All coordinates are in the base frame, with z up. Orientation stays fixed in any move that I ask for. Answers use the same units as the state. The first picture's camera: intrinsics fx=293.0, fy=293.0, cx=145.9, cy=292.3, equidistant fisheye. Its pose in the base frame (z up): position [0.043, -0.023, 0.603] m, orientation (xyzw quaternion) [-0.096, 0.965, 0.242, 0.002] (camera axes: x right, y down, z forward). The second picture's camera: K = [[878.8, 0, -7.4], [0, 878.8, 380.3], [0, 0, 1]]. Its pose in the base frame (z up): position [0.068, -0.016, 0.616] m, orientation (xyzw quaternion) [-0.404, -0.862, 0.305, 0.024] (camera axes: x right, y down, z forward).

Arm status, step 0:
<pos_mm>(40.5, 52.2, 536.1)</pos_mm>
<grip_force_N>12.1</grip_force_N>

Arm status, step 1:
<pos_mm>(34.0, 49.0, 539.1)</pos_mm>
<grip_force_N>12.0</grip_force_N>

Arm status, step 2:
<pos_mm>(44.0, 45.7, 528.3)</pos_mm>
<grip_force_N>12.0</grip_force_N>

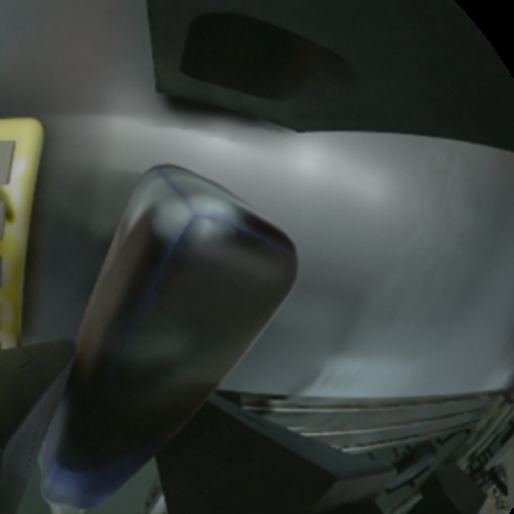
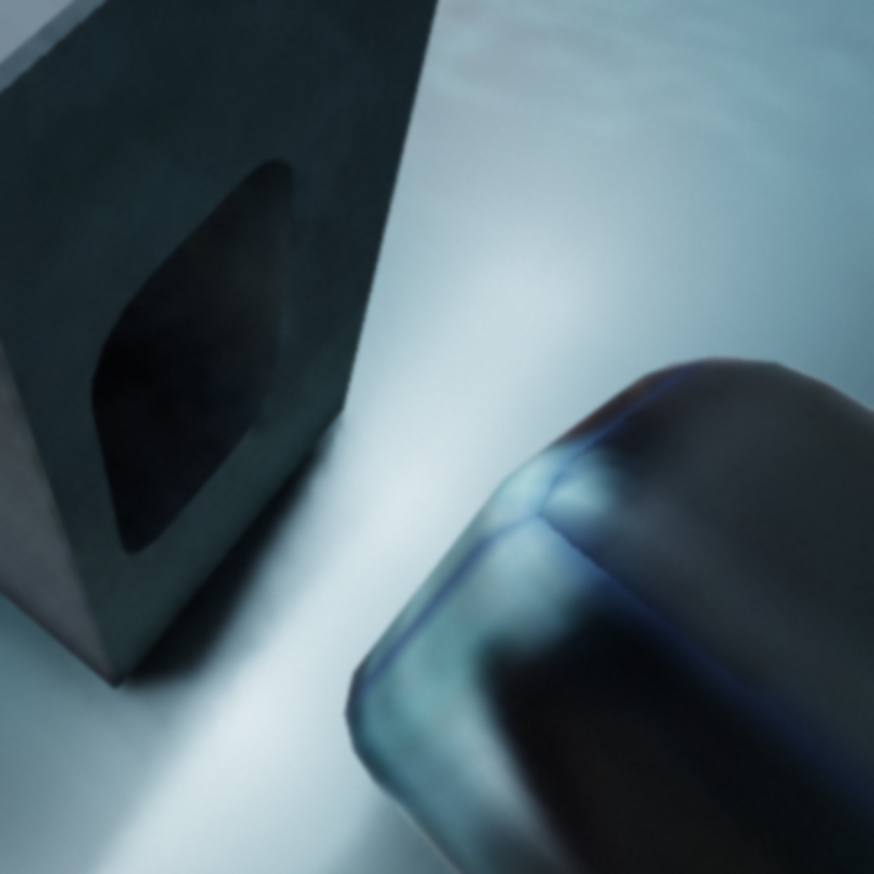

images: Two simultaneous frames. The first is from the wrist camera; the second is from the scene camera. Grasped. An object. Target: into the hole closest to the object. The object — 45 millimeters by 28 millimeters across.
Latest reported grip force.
12.0 N
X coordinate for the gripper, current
44.0 mm
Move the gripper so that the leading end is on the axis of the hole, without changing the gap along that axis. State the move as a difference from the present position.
(-1.1, 0.0, -3.3)
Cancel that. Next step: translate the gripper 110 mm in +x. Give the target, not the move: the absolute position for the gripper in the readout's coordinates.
(154.0, 45.7, 528.3)
